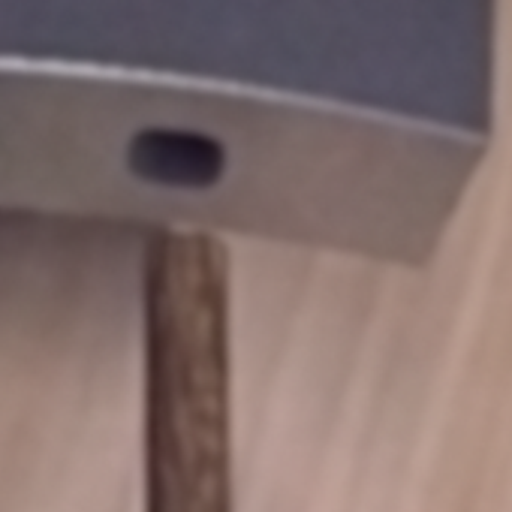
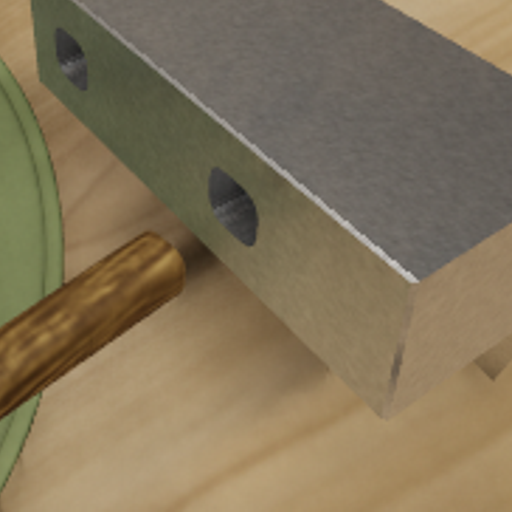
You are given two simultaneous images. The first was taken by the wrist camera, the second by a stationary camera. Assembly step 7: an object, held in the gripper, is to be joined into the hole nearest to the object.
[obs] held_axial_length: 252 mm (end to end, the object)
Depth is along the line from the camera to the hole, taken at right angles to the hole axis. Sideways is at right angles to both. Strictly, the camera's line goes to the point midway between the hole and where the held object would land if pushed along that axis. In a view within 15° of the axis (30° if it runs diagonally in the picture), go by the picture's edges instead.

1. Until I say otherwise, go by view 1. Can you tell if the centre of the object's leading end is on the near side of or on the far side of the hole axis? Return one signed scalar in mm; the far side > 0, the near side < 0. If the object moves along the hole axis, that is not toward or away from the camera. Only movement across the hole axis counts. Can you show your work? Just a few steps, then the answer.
View 1: leading end at (185, 250), hole at (175, 158)
View 2: leading end at (166, 259), hole at (232, 207)
Let g be the gap along the axis, d the offset away from view 1's camera, and s the offset to the right in view 1
s ≈ 2.3 mm
In view 1 it looks 8.8 mm out along the axis: 0.77 g + 0.64 d - 0.01 s = 8.8
In view 2 it looks 1.6 mm across the axis (down is positive): 0.59 d + 0.81 s = 1.6
Solving: g = 11.8 mm, d = -0.4 mm
Answer: -0.4
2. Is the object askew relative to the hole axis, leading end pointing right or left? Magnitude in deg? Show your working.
Leading end at (185, 250)
20 mm back along its center line: (186, 428)
If it were straight, that would be at (157, 428)
The difference has a component of 28.4 px right
At about 11.81 px/mm, that's 28.4 / 11.81 = 2.4 mm
Its tail end leans asin(2.4 / 20) = 7° that way, so its leading end points left
Answer: Left, 7°
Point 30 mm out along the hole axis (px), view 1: (133, 409)
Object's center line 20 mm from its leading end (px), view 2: (30, 352)
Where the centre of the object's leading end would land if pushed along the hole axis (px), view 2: (244, 216)
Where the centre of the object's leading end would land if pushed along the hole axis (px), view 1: (200, 160)
